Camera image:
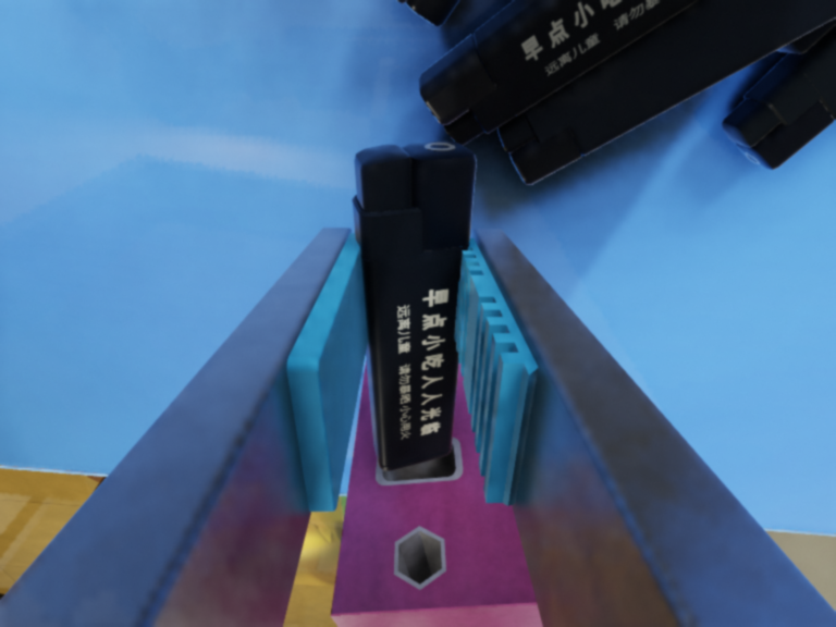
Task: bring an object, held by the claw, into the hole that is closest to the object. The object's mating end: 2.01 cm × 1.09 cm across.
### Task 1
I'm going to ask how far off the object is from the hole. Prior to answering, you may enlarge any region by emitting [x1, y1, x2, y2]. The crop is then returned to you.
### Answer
[140, 110, 570, 540]
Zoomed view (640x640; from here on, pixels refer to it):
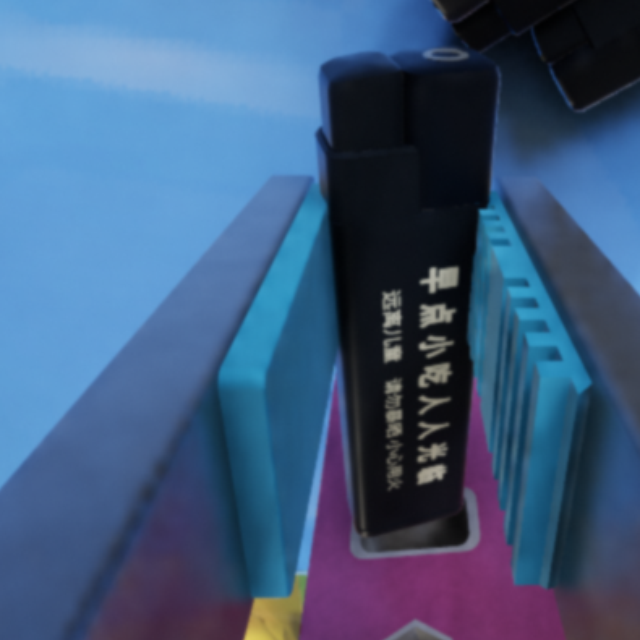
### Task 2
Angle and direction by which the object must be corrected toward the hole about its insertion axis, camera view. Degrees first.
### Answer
16° clockwise
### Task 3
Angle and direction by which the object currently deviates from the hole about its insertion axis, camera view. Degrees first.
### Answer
16° counterclockwise
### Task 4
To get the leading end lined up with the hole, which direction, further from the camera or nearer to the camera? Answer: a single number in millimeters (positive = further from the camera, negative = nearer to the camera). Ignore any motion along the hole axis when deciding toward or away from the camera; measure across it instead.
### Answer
+2.6
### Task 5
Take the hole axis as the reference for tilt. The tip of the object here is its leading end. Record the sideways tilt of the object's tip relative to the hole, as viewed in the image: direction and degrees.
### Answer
Left, 8°
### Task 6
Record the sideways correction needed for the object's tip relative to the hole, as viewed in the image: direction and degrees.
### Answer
Right, 8°
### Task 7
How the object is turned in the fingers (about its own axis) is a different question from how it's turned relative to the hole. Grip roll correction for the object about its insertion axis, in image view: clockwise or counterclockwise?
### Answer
clockwise
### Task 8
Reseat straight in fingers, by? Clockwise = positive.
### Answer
+16°
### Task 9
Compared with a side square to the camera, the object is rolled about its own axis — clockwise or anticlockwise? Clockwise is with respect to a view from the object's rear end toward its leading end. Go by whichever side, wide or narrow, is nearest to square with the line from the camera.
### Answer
Anticlockwise
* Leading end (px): (404, 503)
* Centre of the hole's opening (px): (414, 521)
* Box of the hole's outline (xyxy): [359, 490, 470, 553]
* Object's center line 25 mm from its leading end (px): (404, 407)
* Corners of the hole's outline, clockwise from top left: (363, 499), (465, 490), (470, 545), (359, 553)
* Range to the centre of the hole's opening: 12.7 cm
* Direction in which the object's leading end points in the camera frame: [-0.01, 0.81, 0.58]
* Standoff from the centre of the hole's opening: 9.9 mm
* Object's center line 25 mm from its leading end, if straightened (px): (383, 410)
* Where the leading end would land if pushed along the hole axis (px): (411, 534)
